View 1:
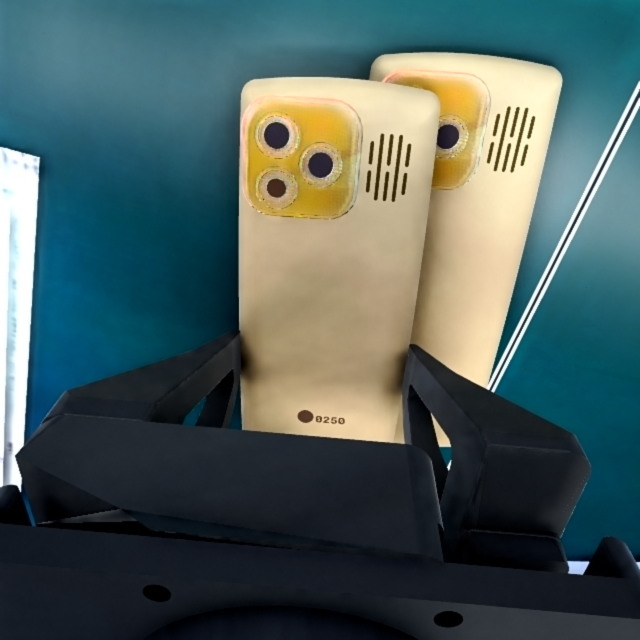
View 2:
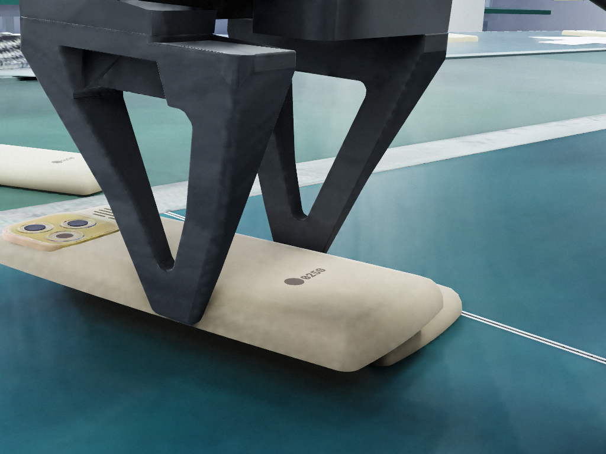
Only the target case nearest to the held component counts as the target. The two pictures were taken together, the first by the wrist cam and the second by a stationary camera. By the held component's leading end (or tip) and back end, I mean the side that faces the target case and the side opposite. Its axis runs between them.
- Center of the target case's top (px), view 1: (430,293)
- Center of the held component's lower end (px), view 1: (325,312)
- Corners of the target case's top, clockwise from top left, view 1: (375,67), (556,75), (468,448), (345,441)
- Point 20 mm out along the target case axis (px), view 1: (441,324)
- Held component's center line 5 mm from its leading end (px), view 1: (325,320)
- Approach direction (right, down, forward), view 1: [0.04, -0.49, 0.87]
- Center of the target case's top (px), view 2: (247,259)
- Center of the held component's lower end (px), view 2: (202,280)
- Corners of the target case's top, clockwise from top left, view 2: (60,239), (150,212), (452,282), (387,327)
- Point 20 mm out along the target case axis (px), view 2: (249,201)
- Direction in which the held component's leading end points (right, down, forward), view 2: [-0.03, 0.96, 0.28]
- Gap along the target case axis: 3.4 mm
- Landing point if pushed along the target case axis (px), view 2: (202,291)
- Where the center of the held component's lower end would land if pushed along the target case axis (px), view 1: (326,307)

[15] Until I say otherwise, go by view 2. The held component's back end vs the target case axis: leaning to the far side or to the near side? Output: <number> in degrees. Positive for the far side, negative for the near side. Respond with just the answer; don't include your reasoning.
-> 0

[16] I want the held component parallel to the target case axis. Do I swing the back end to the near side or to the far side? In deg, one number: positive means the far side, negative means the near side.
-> 0

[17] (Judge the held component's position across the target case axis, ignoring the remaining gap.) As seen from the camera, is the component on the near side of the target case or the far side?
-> near

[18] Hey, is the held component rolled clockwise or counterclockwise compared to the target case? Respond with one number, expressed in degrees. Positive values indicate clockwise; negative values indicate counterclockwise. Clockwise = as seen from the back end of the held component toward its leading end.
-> 1

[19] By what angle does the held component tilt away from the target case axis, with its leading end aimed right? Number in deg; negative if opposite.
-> 1

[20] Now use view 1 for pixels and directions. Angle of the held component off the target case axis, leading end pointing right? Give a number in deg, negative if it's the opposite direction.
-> 1

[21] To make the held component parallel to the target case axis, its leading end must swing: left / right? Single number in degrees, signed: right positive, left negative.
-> -1

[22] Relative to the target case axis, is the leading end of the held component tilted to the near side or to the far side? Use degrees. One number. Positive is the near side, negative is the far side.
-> -1

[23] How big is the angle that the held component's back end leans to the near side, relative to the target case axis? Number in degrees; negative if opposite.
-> 1
